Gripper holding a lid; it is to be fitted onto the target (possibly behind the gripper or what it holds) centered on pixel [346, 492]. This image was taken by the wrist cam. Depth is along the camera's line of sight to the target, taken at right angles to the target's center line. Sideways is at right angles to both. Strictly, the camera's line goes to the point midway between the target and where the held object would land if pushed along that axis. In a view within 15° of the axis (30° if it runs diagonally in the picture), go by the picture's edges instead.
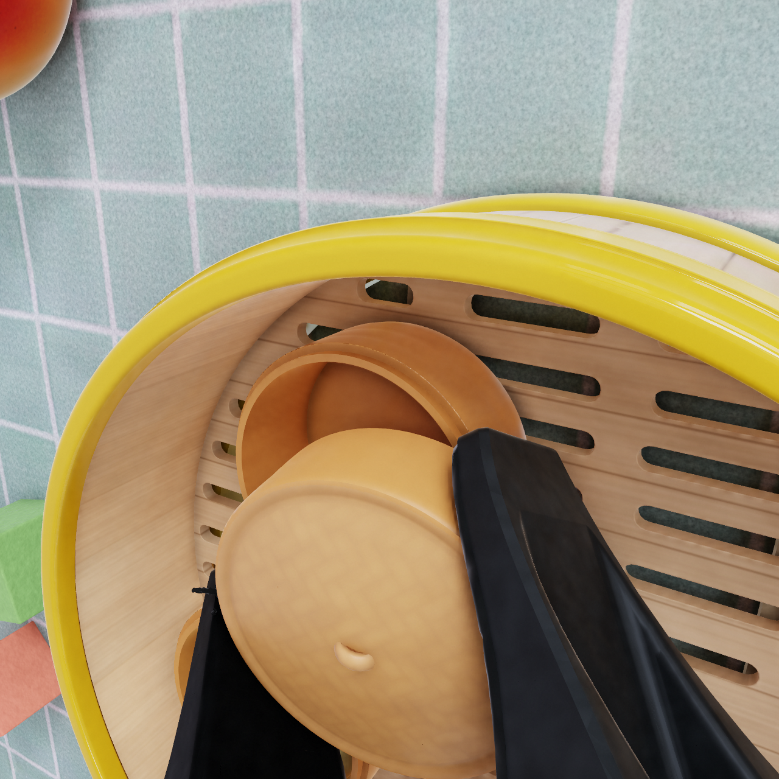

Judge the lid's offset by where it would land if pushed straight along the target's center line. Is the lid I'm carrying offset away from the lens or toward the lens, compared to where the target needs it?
It's offset toward the lens.
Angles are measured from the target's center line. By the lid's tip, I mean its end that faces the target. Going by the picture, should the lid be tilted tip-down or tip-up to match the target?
tip-down
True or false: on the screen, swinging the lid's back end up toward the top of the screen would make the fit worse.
False
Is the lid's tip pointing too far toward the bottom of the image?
No
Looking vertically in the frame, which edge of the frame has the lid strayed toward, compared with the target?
The bottom edge
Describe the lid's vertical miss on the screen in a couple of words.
Too far down
